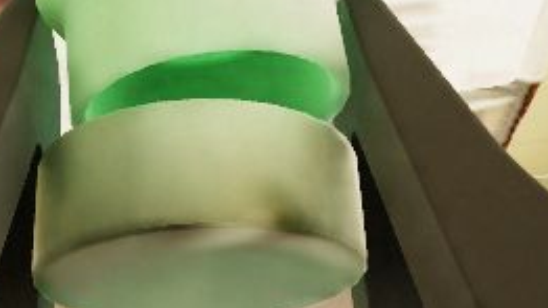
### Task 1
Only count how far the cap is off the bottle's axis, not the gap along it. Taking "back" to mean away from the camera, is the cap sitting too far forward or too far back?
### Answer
too far back
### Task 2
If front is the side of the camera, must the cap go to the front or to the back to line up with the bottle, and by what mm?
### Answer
To the front, 7.7 mm.
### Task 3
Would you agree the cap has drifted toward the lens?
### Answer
No
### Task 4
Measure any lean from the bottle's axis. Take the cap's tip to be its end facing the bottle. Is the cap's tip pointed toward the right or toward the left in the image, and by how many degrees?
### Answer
Toward the right, 5°
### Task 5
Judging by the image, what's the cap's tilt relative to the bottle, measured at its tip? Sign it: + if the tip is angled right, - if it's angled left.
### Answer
5°
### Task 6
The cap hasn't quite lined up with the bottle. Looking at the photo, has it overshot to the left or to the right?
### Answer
It has overshot to the left.
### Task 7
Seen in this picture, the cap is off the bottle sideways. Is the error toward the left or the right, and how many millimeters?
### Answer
Toward the left, 1.9 mm
